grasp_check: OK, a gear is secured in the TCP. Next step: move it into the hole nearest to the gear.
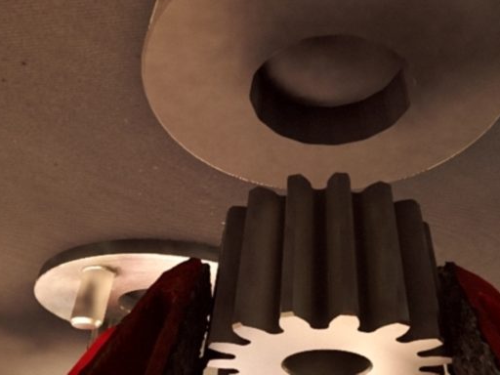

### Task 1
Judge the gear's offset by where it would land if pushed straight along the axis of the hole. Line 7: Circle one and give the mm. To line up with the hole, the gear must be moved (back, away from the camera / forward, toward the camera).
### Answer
Back, away from the camera, 1 mm
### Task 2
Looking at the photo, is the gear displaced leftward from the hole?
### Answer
Yes
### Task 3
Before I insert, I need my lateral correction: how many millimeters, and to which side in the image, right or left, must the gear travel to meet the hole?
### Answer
4 mm, right
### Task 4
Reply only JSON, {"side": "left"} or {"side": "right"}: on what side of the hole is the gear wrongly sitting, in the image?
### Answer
{"side": "left"}
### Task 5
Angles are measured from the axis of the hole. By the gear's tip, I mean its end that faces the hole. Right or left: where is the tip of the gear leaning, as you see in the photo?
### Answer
right
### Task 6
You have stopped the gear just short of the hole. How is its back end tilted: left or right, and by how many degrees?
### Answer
Left, 2°
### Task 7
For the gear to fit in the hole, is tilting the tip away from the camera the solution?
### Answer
No
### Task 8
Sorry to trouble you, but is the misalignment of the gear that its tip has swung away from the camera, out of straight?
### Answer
Yes
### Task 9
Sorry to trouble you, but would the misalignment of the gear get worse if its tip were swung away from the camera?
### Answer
Yes
